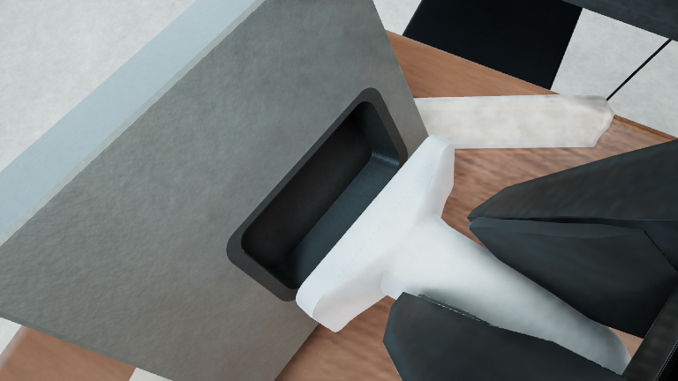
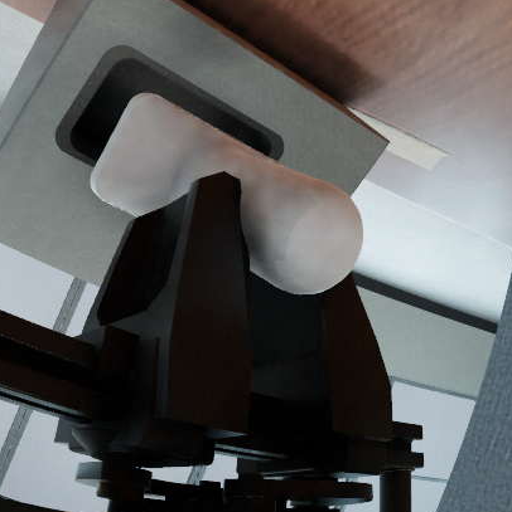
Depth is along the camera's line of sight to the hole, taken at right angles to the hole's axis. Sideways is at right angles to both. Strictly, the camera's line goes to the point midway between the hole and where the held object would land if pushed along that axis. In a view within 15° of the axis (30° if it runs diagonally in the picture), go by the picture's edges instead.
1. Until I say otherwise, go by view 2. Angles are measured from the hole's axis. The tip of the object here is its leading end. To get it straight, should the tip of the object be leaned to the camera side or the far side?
Lean it 8° to the camera side.
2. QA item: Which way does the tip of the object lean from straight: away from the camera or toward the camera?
The tip leans 8° away from the camera.
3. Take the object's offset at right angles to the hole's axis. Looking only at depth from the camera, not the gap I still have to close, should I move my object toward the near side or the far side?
Toward the near side.
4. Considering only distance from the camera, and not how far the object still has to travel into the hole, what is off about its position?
It is too far from the camera
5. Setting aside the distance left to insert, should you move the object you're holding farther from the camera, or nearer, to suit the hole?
Nearer
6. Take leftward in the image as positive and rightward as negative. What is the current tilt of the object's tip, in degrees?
15°
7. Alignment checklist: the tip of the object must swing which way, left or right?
right
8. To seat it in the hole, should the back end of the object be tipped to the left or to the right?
left
